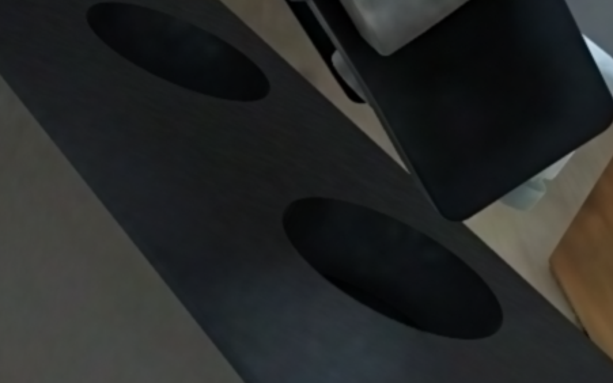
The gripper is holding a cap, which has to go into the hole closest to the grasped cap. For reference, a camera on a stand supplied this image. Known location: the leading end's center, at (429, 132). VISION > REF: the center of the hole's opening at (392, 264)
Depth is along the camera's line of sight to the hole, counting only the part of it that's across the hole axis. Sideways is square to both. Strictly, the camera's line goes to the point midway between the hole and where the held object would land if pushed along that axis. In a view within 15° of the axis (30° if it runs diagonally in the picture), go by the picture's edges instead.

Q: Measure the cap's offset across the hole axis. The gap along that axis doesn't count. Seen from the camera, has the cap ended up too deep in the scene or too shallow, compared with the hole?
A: Too shallow

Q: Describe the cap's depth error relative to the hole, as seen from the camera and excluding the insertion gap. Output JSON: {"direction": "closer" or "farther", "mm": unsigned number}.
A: {"direction": "closer", "mm": 3.1}

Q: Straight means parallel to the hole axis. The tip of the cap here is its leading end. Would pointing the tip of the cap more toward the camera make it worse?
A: Yes

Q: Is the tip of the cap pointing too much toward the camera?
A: Yes
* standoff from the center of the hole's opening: 18.6 mm
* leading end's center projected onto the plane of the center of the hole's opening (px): (361, 257)
